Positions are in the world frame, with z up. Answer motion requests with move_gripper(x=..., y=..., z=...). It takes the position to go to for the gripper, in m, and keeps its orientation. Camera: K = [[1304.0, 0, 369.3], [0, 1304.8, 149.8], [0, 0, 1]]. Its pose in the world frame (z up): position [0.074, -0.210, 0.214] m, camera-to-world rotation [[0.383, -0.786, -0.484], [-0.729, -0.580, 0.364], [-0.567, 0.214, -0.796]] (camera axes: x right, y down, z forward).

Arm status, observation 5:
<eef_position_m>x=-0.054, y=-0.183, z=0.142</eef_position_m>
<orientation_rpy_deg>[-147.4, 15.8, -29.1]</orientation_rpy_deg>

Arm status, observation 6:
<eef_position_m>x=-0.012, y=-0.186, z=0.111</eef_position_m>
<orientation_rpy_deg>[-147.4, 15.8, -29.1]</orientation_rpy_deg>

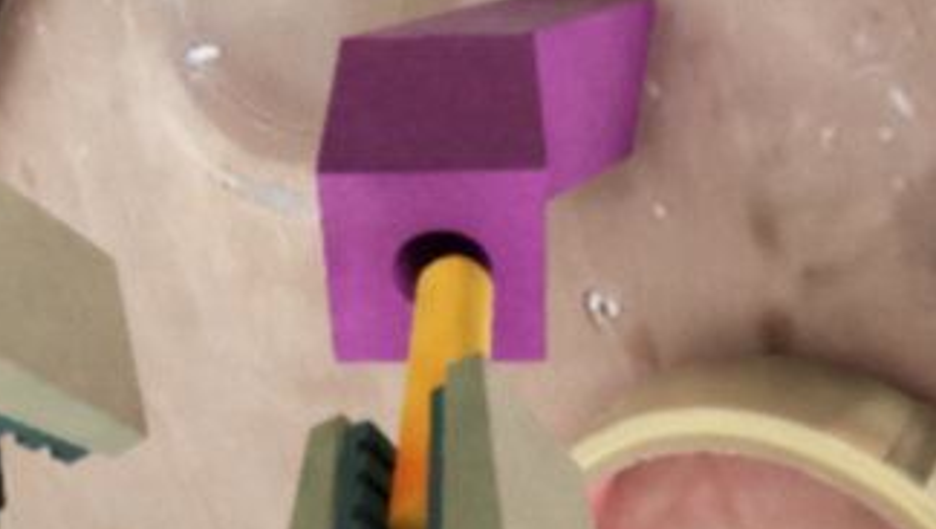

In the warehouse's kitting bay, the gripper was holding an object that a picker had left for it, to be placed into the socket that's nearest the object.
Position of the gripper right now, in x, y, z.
x=-0.012, y=-0.186, z=0.111

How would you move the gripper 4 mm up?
move_gripper(x=-0.012, y=-0.186, z=0.115)

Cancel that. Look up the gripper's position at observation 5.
x=-0.054, y=-0.183, z=0.142

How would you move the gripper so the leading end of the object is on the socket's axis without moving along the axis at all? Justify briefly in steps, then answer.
Now at x=-0.012, y=-0.186, z=0.111
Move by x=-0.003, y=0.000, z=0.000
x: -0.012 - 0.003 = -0.015
y: -0.186 + 0.000 = -0.186
z: 0.111 + 0.000 = 0.111
Answer: move_gripper(x=-0.015, y=-0.186, z=0.111)
